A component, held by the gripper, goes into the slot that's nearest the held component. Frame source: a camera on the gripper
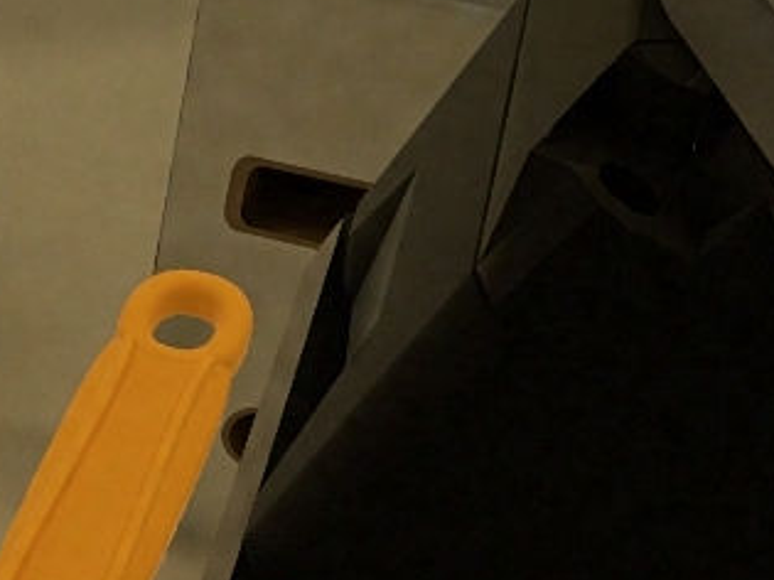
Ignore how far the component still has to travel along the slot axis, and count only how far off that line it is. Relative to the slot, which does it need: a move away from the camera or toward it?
away
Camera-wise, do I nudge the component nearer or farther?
farther
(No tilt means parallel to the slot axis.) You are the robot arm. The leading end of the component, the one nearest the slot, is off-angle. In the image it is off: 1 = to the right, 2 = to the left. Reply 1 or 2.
1
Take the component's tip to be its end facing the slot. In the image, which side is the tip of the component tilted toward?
Right
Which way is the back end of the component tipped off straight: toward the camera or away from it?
The back end is tipped away from the camera.
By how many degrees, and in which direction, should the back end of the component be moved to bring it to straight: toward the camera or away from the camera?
2°, toward the camera
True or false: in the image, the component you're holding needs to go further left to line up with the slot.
False
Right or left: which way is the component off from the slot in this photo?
It's off to the left.
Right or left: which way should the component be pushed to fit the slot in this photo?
It should be pushed to the right.
